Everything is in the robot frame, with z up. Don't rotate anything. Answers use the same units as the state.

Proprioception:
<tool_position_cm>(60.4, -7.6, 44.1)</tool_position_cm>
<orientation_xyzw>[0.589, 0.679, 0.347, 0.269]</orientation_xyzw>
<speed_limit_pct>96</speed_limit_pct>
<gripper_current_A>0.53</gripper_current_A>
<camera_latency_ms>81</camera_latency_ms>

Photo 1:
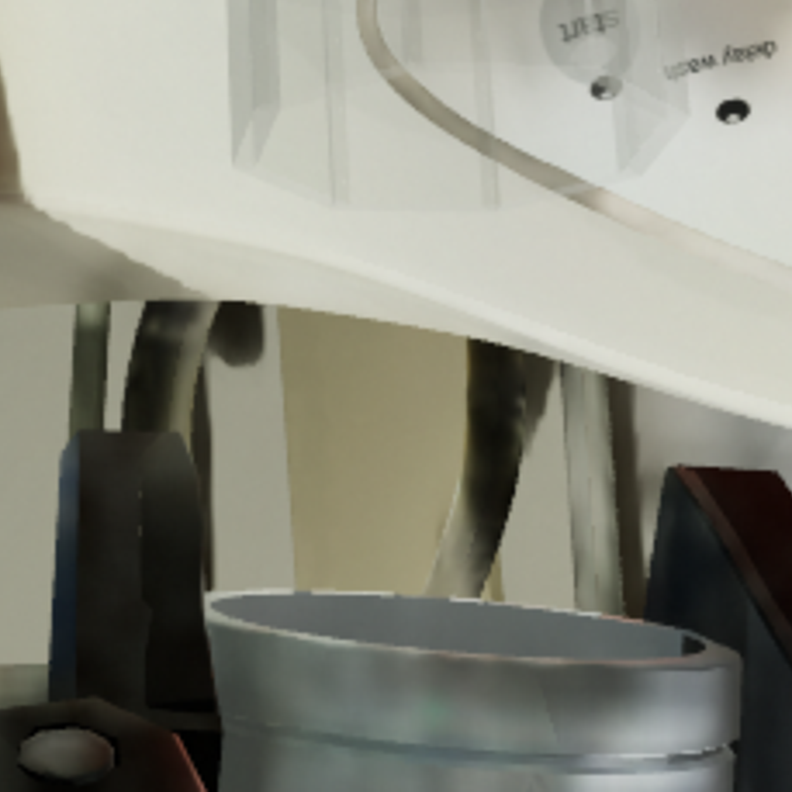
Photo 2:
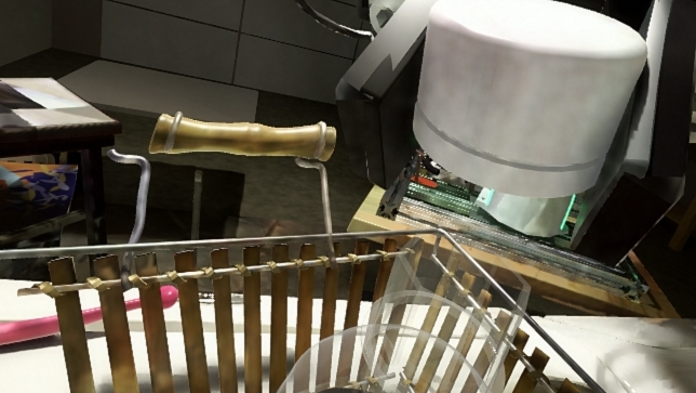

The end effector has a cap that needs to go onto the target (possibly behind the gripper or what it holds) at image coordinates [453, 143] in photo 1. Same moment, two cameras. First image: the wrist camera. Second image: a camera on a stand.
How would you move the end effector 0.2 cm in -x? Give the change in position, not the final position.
(-0.2, 0.0, 0.0)

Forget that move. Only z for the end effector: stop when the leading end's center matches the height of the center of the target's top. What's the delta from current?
(0.0, 0.0, -2.7)
